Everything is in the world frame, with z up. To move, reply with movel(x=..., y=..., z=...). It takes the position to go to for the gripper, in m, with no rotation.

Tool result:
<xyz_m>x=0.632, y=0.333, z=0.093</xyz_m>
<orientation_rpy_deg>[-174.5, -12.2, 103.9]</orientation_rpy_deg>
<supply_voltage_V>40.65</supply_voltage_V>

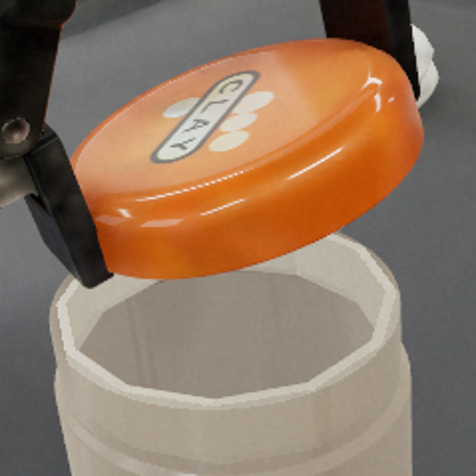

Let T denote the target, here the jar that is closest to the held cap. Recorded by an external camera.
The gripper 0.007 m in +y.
movel(x=0.632, y=0.340, z=0.093)

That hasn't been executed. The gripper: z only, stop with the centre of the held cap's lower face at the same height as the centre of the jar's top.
movel(x=0.632, y=0.333, z=0.079)
